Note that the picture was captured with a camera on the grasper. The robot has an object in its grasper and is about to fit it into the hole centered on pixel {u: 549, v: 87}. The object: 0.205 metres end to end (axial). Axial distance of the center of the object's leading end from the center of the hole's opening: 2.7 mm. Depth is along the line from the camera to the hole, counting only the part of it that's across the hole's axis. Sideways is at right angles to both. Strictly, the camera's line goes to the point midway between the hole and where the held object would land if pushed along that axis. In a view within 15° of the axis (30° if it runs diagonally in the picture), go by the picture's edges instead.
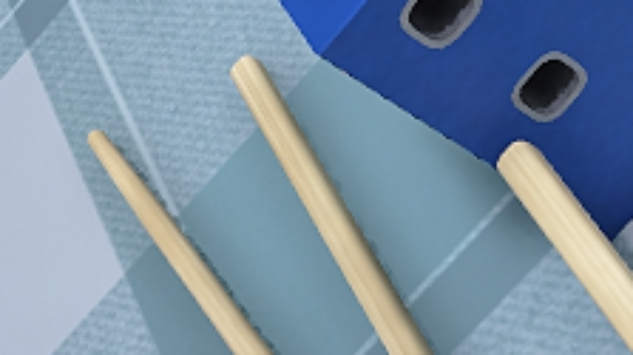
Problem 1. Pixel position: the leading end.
[516, 157]
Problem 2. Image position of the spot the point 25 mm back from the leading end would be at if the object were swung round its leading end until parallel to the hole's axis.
[608, 275]
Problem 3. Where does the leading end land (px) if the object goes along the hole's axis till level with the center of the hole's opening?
[507, 145]
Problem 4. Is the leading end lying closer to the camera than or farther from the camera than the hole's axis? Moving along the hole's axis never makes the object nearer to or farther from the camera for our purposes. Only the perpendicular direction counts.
farther
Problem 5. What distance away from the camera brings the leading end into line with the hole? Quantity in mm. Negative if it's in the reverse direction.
-3
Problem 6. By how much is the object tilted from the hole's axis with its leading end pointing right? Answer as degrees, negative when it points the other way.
1
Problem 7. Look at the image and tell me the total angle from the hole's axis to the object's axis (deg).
1°
